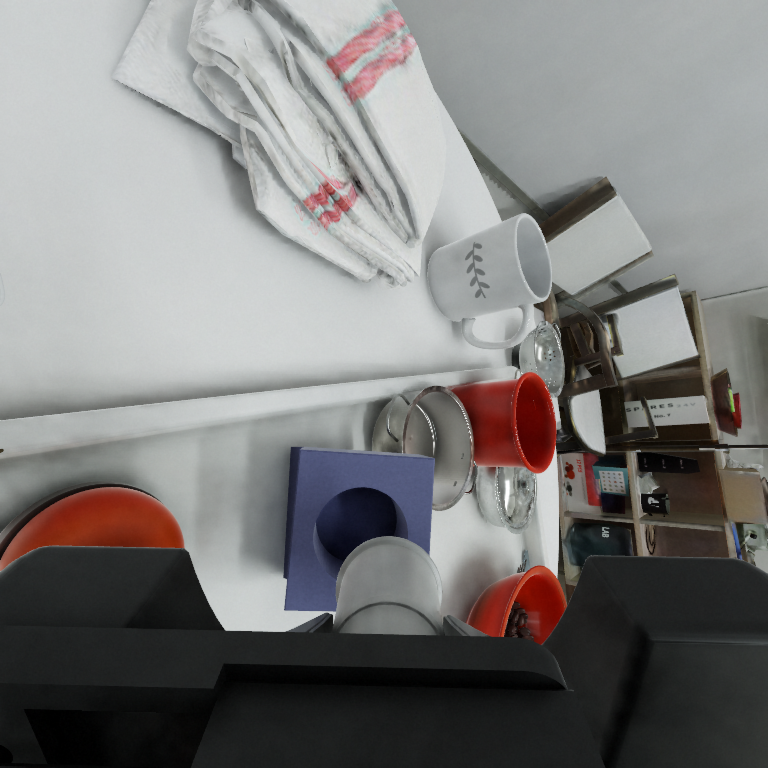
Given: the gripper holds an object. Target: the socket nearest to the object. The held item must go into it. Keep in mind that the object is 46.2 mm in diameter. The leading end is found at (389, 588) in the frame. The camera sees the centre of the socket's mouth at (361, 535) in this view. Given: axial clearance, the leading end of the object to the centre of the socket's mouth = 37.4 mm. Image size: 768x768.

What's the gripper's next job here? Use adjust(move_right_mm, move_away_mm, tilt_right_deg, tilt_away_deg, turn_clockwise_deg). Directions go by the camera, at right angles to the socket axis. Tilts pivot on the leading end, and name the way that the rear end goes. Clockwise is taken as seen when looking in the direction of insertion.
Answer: adjust(-4.5, -16.1, 9, -1, 0)
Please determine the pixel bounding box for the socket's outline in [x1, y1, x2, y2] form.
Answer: [313, 487, 407, 585]
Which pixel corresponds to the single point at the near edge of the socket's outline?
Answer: (346, 490)
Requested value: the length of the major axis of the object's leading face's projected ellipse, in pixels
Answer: 108
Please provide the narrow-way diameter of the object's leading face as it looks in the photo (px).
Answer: 104
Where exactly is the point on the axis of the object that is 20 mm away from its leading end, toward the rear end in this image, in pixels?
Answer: (388, 612)
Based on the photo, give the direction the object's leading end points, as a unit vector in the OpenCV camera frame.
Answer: [0.02, 0.05, 1.00]
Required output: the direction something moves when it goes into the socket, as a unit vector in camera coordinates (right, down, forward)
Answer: [-0.13, 0.12, 0.98]
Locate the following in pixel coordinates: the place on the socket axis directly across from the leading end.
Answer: (367, 557)
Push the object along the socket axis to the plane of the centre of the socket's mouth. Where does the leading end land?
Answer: (379, 562)
